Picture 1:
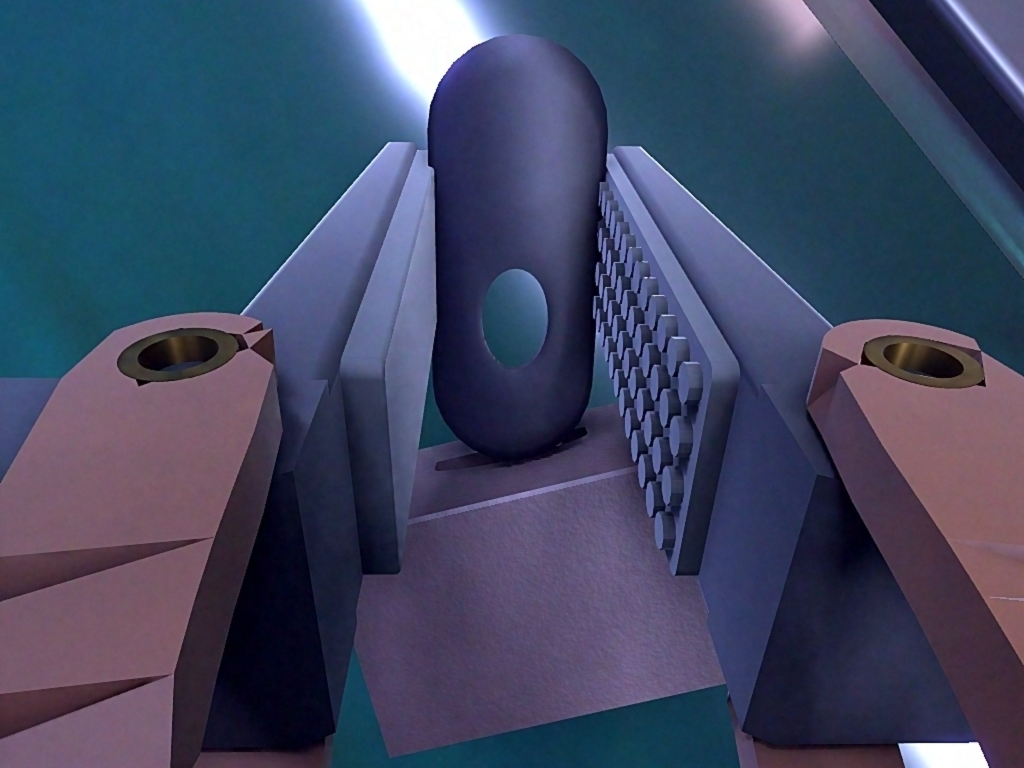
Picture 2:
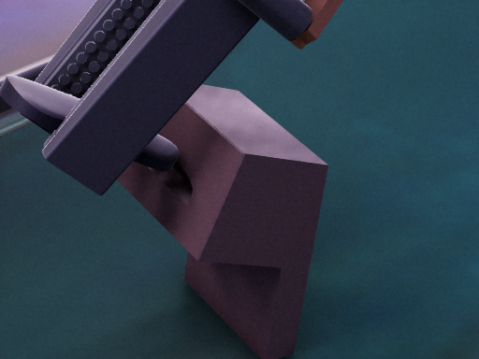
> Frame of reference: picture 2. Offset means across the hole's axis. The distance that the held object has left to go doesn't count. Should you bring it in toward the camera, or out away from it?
Out away from it
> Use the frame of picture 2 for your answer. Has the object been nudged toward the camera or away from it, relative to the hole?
Toward it
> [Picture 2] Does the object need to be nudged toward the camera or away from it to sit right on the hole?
Away from it
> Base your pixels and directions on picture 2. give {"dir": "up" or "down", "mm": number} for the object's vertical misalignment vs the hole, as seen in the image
{"dir": "up", "mm": 5.0}
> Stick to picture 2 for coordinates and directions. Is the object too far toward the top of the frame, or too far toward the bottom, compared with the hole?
Too far toward the top
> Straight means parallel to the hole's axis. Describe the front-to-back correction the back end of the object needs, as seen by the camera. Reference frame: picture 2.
Leaning toward the camera
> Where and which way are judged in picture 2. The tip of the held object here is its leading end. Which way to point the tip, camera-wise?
Away from the camera.
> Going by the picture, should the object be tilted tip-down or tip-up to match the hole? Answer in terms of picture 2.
tip-up
